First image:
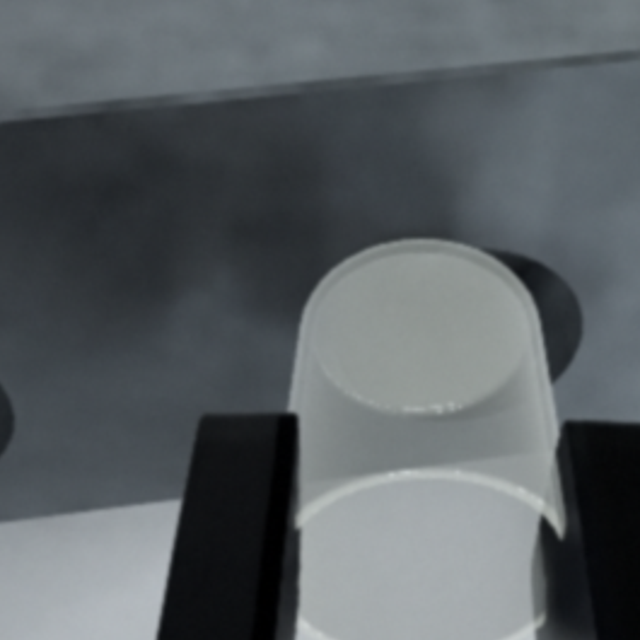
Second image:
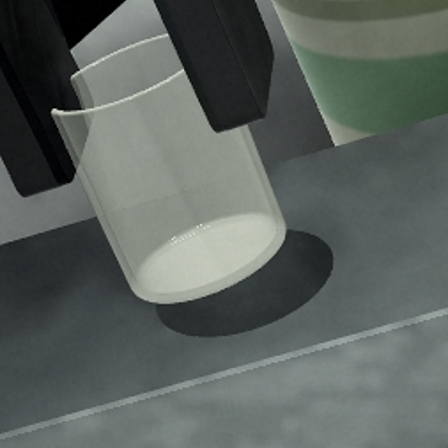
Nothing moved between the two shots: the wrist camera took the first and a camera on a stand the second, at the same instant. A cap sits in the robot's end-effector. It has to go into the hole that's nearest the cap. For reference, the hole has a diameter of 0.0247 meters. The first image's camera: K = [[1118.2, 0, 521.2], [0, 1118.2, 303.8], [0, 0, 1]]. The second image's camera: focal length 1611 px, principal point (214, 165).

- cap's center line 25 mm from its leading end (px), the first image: (425, 536)
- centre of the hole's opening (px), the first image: (461, 341)
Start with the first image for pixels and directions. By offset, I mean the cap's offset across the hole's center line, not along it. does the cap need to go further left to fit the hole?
no
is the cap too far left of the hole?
yes
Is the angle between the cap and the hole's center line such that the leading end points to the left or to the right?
right
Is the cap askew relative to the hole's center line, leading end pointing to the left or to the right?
right
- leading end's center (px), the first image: (421, 330)
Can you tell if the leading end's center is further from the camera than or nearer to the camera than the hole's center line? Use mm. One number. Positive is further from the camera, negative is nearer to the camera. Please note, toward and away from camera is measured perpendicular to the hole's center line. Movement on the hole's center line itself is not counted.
-4.4
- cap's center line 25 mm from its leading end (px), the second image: (140, 97)
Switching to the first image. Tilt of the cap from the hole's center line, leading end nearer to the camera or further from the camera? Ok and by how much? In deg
further, 6 degrees
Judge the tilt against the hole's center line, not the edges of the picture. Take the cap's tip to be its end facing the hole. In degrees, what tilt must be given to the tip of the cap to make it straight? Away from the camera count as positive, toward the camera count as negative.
-6°
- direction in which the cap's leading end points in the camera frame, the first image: [-0.08, -0.63, 0.77]
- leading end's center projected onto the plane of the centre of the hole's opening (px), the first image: (419, 315)
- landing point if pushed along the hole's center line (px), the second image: (214, 272)
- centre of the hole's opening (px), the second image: (243, 281)
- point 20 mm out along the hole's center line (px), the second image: (199, 152)
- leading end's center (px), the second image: (210, 260)
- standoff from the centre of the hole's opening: 2.0 mm
